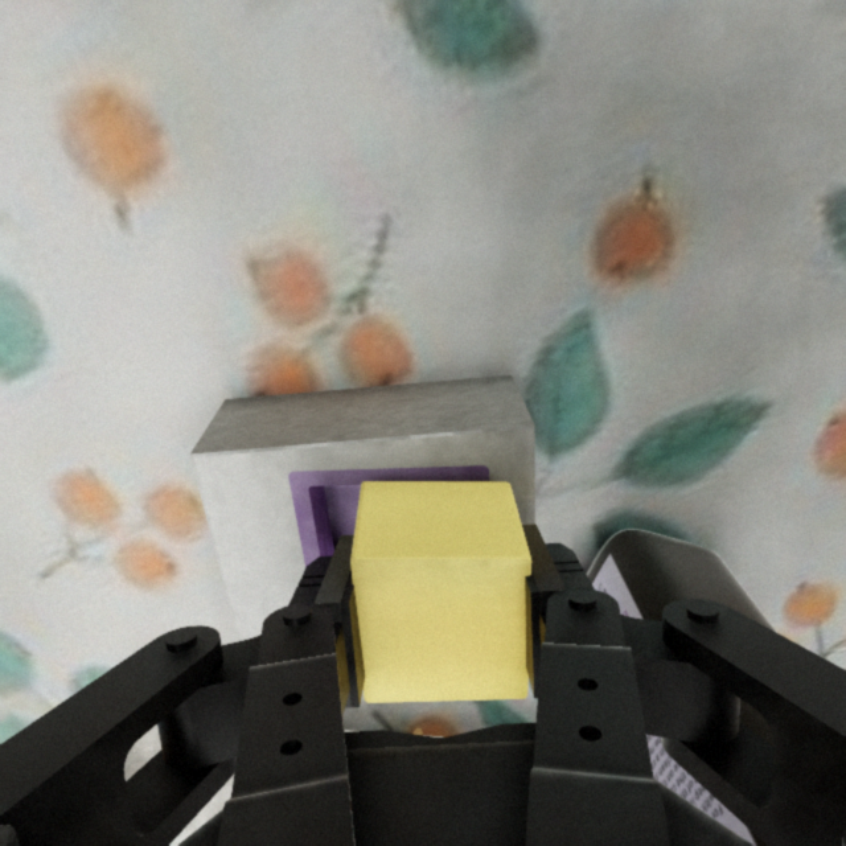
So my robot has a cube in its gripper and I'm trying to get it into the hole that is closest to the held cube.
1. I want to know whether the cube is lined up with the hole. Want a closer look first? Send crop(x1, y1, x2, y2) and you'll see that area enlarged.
crop(210, 240, 690, 720)
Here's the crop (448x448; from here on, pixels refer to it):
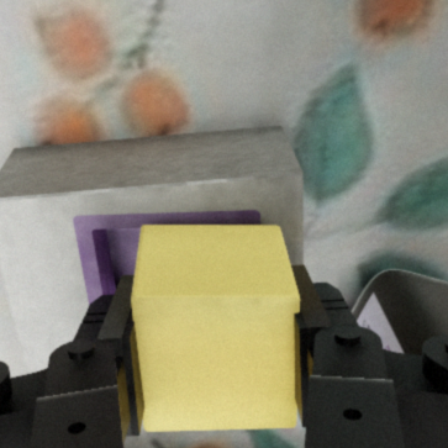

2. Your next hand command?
Swing the cube's tail end 2.0° right and 4.3° to the far side, pivoting on its leading end. Shift the cube 11 mm left and 3 mm to the far side. Then guide it straight in.

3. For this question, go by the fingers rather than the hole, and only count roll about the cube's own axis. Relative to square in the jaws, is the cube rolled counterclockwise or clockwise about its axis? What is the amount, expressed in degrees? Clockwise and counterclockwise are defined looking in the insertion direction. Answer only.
clockwise, 0.5°
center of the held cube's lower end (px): x=214, y=284
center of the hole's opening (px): x=175, y=289
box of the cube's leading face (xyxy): [140, 216, 282, 346]
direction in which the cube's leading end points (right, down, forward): [0.00, -0.35, 0.94]
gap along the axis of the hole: 3 mm
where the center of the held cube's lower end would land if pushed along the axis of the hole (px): x=213, y=277
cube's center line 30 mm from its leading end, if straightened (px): x=221, y=363
